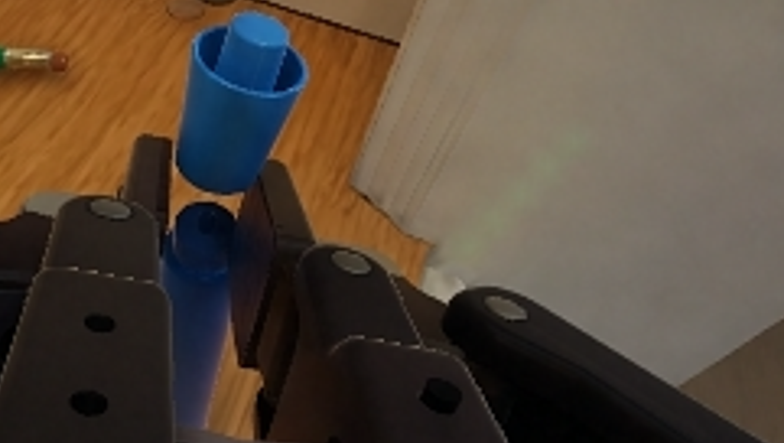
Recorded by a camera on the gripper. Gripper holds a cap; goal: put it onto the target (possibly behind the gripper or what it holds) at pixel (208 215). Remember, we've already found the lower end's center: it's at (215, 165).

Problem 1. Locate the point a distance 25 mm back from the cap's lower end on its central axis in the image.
(256, 41)

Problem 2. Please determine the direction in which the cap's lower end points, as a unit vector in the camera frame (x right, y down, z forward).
[-0.23, 0.68, 0.69]

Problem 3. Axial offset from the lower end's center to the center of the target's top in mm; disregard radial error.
14 mm

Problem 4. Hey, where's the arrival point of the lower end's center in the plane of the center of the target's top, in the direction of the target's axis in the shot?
(207, 217)

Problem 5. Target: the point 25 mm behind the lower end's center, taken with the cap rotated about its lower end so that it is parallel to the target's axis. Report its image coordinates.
(234, 49)

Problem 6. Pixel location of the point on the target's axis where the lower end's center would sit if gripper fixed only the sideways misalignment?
(216, 164)

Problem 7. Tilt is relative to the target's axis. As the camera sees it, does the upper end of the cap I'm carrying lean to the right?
Yes

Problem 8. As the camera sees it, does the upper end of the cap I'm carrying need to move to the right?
No

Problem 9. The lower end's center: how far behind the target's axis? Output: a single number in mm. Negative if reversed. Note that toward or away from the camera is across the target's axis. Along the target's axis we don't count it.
0

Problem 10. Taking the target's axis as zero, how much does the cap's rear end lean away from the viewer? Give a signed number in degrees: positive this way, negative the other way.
7

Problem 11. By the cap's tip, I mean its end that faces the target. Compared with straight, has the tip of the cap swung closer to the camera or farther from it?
closer

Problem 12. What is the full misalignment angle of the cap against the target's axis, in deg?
10 degrees
